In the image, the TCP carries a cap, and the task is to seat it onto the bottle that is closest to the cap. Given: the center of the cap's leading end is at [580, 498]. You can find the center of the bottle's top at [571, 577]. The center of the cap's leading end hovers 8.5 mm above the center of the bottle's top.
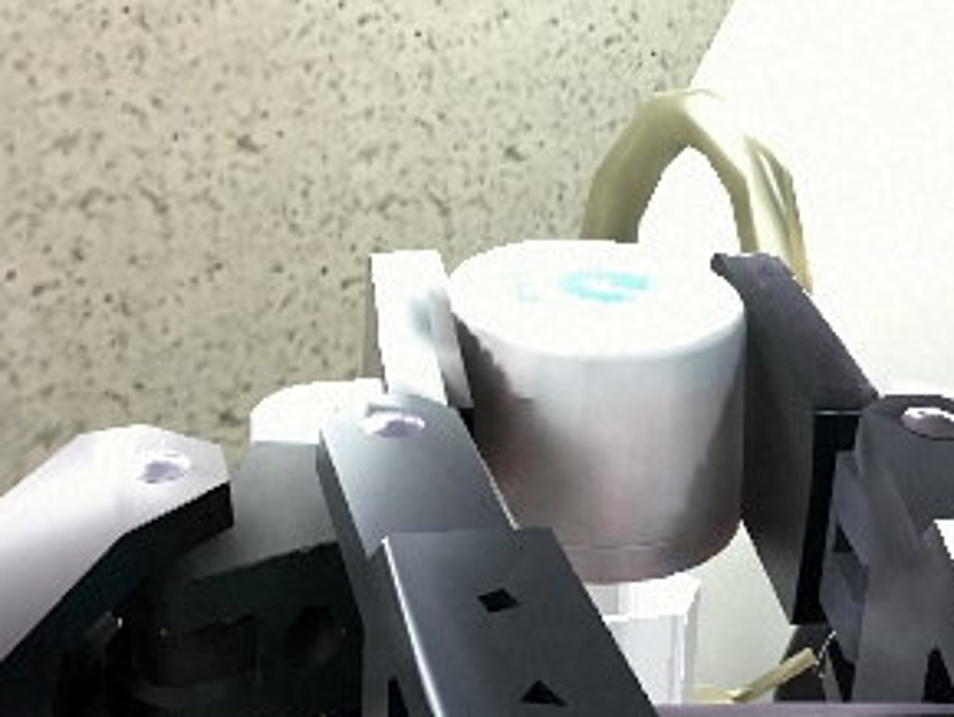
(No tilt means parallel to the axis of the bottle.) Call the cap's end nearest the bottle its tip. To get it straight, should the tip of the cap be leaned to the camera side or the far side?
Lean it 15° to the camera side.
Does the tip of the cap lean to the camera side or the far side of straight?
It leans to the far side, by 15°.
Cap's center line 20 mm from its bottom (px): [592, 319]
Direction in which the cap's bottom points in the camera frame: [-0.03, 0.96, 0.27]
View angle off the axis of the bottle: 73°
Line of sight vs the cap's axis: 60°
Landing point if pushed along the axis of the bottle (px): [575, 579]
